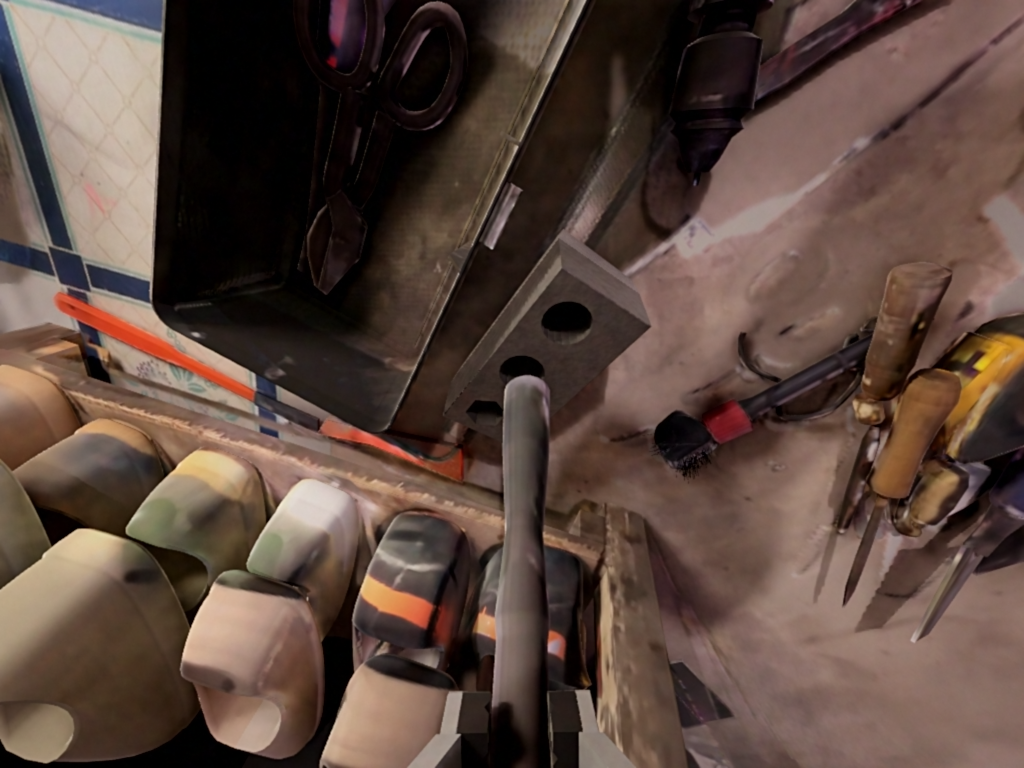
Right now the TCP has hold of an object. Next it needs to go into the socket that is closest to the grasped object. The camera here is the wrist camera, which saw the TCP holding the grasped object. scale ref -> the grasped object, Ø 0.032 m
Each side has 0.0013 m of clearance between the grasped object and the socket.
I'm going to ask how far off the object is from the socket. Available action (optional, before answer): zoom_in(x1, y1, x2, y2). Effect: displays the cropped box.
zoom_in(430, 320, 660, 550)
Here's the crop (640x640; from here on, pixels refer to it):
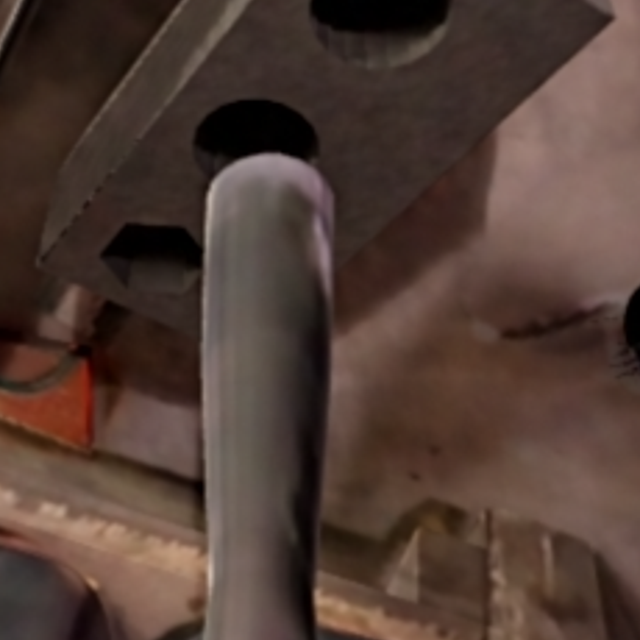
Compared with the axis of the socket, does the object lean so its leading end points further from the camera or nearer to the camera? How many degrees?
2 degrees further
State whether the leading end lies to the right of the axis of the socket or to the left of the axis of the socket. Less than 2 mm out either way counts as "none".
right
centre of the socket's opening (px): (255, 148)
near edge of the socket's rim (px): (257, 98)
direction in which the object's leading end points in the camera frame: [0.04, -0.65, 0.76]
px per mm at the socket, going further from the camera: 2.8
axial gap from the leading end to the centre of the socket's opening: 13.1 mm
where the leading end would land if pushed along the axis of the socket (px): (272, 149)
